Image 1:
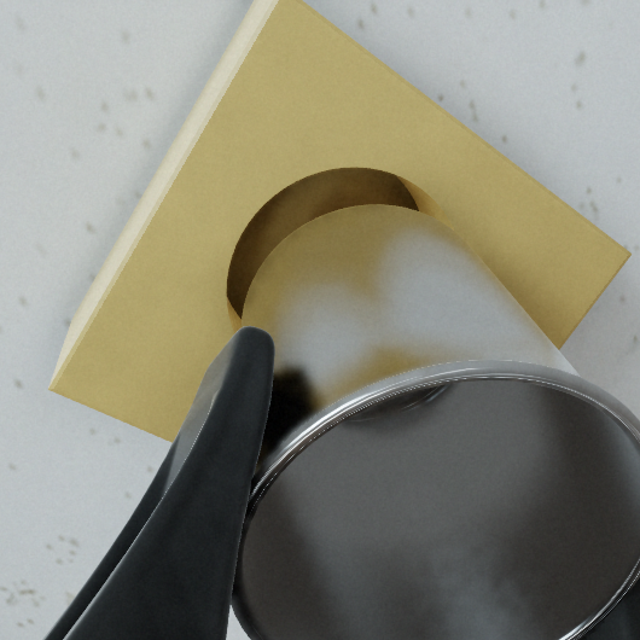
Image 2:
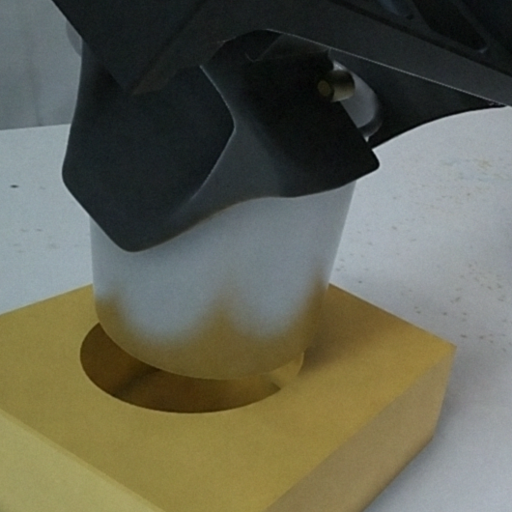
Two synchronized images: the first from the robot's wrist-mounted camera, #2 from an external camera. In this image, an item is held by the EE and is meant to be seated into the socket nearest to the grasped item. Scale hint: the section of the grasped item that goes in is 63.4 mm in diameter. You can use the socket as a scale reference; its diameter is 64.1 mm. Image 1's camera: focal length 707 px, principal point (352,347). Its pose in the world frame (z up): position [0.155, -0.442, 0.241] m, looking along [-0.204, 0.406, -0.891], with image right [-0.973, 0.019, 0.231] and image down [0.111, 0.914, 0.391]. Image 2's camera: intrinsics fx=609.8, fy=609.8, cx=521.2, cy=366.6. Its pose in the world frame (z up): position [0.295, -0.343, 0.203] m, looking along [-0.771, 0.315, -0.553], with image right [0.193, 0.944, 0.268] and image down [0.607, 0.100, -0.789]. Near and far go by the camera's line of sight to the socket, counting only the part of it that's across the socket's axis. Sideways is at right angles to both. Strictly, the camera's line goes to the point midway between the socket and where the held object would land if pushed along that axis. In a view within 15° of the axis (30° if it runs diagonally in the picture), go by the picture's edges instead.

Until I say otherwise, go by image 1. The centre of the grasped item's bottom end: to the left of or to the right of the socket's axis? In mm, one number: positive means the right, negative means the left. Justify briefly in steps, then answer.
Leading end at (366,320), socket at (349,290)
Gap along the axis ≈ 12.1 mm
Pushed straight in, it lands at (355,303)
Its miss has a component of 5.9 px to the right
Scale that way ≈ 3.67 px/mm
Offset = 5.9 / 3.67 = 1.6 mm
Answer: +1.6

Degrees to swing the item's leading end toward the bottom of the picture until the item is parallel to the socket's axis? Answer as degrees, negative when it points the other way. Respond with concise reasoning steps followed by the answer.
Leading end at (366,320)
50 mm back along its center line: (410,440)
If it were straight, that would be at (432,414)
The difference has a component of 24.8 px toward the bottom of the picture
At about 4.59 px/mm, that's 24.8 / 4.59 = 5.4 mm
Its back end leans asin(5.4 / 50) = 6° that way, so its leading end points toward the top of the picture
Answer: +6

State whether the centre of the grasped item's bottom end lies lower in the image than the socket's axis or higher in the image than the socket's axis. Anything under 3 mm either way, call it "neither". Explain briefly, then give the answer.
Leading end at (366,320), socket at (349,290)
Gap along the axis ≈ 12.1 mm
Pushed straight in, it lands at (355,303)
Its miss has a component of 13.4 px toward the bottom of the picture
Scale that way ≈ 3.55 px/mm
Offset = 13.4 / 3.55 = 3.8 mm
Answer: Lower
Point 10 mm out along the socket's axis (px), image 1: (358,303)
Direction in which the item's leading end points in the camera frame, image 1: [-0.15, -0.49, 0.86]
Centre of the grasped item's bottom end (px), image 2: (213,315)
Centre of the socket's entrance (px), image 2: (200,347)
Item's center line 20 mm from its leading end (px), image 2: (219,264)
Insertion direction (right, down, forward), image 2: [-0.27, 0.79, 0.55]
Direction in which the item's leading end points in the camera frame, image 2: [-0.38, 0.72, 0.58]
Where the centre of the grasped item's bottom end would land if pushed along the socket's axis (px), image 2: (213,346)
